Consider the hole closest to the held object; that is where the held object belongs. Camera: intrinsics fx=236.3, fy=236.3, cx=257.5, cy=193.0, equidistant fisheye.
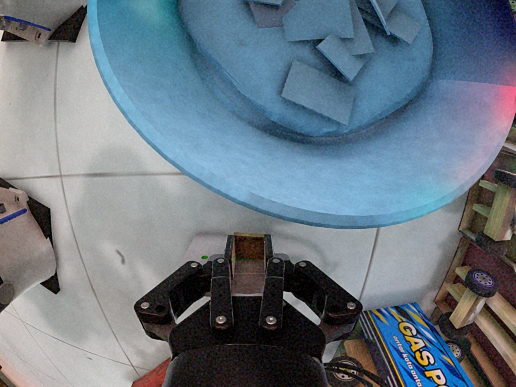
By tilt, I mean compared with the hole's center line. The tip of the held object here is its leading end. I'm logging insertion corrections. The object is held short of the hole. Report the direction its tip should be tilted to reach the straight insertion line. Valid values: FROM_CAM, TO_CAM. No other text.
TO_CAM
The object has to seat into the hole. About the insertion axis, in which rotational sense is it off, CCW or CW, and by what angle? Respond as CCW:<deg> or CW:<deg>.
CW:6
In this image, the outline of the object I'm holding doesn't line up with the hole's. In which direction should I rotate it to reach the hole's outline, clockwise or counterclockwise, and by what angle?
Counterclockwise, 6°.
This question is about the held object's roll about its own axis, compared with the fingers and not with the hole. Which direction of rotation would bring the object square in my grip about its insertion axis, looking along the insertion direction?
Counterclockwise
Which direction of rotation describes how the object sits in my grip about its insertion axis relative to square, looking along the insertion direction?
Clockwise
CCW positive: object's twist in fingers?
-7°
